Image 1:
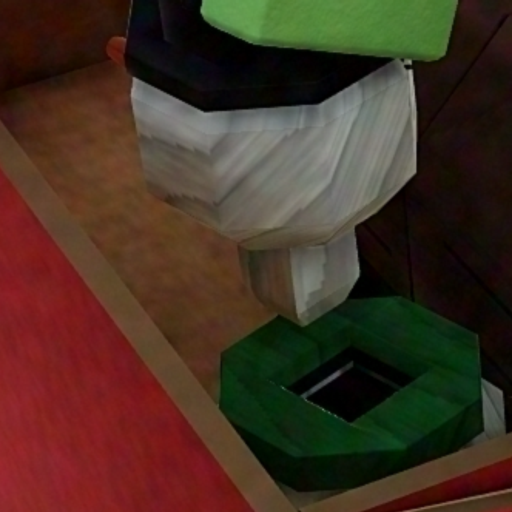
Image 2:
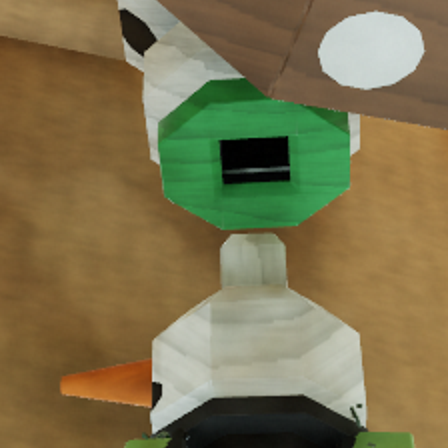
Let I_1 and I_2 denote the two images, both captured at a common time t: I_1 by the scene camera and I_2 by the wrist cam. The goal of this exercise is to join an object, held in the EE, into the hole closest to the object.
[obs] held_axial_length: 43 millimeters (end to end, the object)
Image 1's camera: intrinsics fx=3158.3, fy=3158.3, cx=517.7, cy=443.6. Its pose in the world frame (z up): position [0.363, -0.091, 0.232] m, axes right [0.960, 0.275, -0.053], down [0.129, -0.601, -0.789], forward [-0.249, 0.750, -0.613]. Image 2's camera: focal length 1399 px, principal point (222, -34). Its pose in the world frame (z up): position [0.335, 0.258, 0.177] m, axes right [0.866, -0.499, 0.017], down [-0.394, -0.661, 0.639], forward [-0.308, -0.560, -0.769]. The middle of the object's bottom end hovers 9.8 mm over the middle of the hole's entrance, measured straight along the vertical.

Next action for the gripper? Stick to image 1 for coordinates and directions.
Move the object 3.4 mm right and 1.9 mm away from the camera. Then slide it straight in.

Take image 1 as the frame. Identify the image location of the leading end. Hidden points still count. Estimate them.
(305, 304)

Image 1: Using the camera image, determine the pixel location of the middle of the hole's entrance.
(349, 373)

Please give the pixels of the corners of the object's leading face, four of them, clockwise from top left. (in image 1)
(254, 308), (306, 275), (355, 301), (303, 334)

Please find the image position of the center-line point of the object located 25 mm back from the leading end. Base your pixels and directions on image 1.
(273, 75)

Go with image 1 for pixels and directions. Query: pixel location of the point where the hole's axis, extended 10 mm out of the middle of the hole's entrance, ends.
(340, 287)

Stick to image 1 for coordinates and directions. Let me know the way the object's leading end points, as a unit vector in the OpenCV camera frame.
[0.07, 0.78, 0.62]

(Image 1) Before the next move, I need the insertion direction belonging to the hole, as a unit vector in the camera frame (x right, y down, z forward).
[0.05, 0.79, 0.61]

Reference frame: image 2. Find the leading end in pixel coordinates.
(252, 245)

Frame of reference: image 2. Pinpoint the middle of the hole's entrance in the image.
(255, 167)

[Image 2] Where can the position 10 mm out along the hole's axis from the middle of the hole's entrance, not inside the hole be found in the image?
(258, 227)

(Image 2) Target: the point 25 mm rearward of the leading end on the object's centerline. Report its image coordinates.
(258, 421)

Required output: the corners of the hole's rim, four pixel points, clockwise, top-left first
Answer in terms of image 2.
(213, 143), (293, 138), (295, 191), (218, 195)

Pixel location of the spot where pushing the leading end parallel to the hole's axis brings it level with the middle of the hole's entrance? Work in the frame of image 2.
(250, 187)

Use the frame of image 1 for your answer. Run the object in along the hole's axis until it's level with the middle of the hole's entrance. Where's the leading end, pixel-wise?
(314, 388)

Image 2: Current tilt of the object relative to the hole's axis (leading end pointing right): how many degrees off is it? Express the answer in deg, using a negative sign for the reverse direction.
0.4
